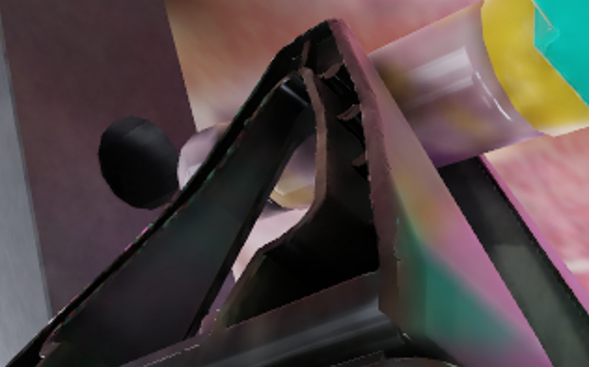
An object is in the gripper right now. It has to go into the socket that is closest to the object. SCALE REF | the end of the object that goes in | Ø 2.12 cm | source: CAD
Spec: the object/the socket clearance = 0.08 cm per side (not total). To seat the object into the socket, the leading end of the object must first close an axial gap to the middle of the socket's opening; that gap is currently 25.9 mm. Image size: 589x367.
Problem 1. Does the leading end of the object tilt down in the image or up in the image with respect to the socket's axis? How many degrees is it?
up, 3 deg
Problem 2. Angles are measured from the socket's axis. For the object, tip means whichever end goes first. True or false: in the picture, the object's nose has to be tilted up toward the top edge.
False
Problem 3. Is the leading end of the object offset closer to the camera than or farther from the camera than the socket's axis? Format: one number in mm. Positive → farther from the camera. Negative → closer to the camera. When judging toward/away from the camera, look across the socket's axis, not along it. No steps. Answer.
-6.9
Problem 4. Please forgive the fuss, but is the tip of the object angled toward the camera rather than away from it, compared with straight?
No
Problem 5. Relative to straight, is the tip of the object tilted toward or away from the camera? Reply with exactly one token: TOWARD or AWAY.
AWAY
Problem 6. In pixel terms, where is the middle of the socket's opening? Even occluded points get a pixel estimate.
[141, 161]
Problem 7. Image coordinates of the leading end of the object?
[215, 182]
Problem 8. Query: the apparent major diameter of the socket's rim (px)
97 px
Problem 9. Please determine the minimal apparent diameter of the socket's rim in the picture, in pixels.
76 px
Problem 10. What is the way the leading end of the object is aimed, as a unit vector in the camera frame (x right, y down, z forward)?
[-0.66, 0.35, 0.66]
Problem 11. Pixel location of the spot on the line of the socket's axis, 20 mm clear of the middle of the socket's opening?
[193, 131]
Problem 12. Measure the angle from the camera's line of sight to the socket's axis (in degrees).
39 deg
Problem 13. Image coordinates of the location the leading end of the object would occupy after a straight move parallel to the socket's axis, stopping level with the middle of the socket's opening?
[142, 217]
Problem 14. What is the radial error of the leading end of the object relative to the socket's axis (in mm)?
13.1 mm
